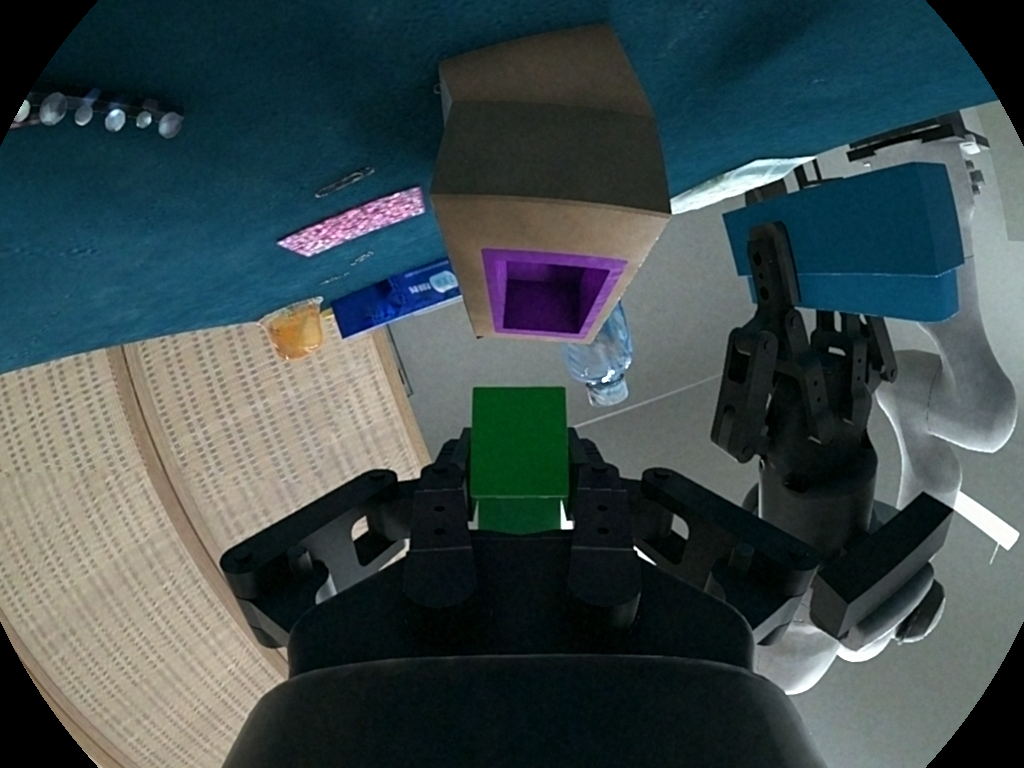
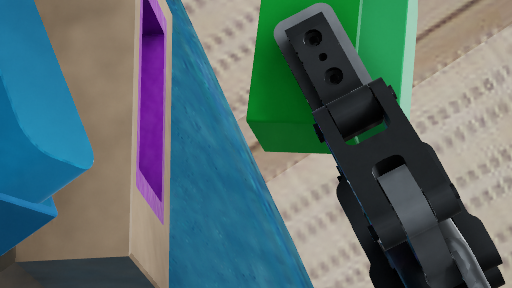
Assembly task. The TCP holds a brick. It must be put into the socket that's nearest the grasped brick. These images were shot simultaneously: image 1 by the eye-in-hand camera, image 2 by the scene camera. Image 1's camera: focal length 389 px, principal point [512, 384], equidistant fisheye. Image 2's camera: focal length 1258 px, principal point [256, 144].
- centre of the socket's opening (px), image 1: [546, 304]
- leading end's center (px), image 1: [518, 409]
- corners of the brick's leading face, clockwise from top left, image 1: [472, 386], [565, 386], [550, 424], [486, 424]
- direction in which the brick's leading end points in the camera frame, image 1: [0.00, -0.95, 0.30]
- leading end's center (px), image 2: [265, 56]
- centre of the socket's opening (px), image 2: [152, 97]
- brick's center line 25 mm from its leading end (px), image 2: [334, 57]
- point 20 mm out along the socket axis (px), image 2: [208, 93]
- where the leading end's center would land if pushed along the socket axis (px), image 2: [157, 64]
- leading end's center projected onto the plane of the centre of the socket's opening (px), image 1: [525, 317]
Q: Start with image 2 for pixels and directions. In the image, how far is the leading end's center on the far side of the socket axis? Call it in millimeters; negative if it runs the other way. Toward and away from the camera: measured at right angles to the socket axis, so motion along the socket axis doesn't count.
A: 14
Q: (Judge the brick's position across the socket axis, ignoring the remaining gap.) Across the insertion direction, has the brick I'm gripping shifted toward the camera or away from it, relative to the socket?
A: It has shifted away from the camera.
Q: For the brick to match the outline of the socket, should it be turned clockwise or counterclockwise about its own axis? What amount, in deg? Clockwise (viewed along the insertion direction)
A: 1° clockwise
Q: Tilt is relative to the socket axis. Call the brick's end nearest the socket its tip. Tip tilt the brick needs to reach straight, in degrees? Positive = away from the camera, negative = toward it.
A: -7°
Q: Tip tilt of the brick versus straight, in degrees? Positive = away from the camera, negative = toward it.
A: +7°
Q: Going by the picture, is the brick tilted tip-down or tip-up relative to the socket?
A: tip-up
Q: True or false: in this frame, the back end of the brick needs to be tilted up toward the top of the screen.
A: True
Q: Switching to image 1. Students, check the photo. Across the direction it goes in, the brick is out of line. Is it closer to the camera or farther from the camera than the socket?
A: Farther
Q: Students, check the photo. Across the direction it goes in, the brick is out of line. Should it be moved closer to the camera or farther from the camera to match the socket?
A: Closer
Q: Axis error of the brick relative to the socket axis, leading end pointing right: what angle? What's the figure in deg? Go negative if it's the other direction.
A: -5
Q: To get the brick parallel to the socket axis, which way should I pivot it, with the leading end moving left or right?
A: right
